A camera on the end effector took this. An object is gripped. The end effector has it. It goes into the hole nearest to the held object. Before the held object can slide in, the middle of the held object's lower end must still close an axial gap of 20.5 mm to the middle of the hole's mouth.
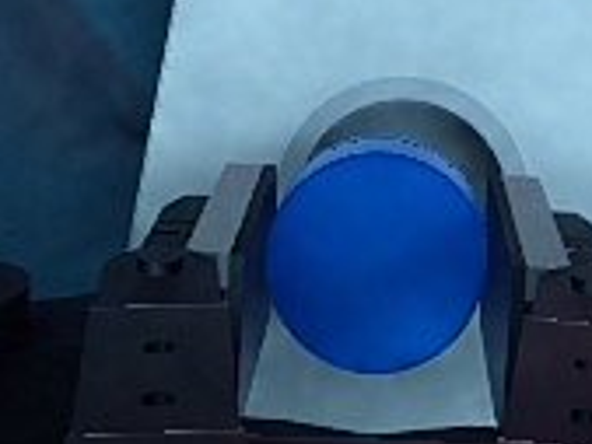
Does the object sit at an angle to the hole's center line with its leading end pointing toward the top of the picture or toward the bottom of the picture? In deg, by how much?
Down, 5 degrees
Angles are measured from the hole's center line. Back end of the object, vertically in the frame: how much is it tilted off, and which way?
5°, up
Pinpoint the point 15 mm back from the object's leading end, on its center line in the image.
x=378, y=262
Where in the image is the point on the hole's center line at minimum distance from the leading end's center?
x=400, y=239
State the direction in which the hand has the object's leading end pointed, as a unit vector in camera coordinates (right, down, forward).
[-0.04, 0.02, 1.00]
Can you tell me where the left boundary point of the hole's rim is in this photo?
x=296, y=203
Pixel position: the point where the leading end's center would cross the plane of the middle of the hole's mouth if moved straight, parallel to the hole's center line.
x=382, y=203
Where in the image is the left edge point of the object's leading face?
x=272, y=241
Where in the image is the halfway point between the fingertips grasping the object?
x=378, y=255
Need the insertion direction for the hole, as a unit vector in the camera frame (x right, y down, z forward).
[-0.02, -0.07, 1.00]
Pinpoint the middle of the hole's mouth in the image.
x=402, y=203
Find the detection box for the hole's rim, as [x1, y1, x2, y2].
[297, 99, 507, 305]
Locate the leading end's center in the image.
x=379, y=240
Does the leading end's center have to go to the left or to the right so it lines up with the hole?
Right
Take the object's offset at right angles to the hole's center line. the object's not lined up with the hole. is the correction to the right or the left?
to the right
